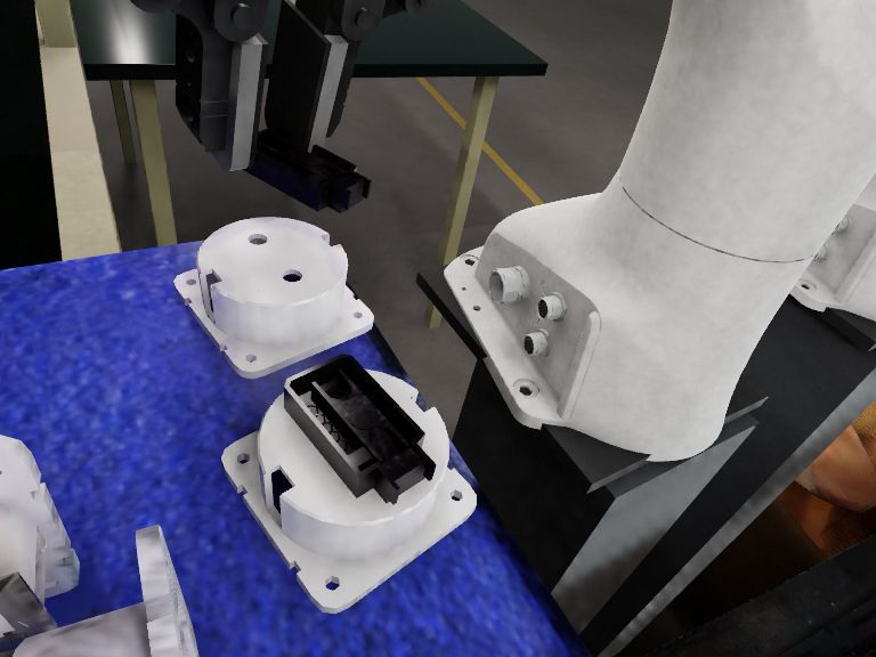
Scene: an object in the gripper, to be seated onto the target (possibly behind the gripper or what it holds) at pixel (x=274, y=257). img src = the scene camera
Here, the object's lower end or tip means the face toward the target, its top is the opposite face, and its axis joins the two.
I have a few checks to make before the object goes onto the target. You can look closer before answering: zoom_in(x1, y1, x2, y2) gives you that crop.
zoom_in(80, 40, 450, 410)
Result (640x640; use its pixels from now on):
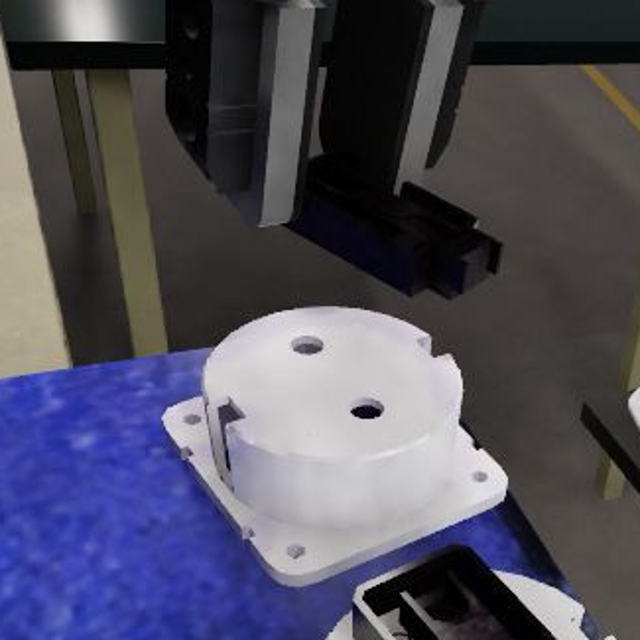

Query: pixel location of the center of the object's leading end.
(383, 244)

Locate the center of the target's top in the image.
(336, 375)

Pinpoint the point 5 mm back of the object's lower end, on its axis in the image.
(387, 217)

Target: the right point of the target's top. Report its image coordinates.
(463, 380)

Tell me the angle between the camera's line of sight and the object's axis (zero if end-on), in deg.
60 degrees

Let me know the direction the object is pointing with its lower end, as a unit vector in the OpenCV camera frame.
[-0.25, 0.72, 0.65]

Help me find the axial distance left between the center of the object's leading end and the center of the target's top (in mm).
18.0 mm

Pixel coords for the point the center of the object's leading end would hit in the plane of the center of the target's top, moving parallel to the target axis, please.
(381, 336)

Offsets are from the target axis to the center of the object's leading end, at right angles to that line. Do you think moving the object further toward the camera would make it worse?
No

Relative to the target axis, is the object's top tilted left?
no

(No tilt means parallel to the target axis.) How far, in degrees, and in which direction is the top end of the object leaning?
4° to the right
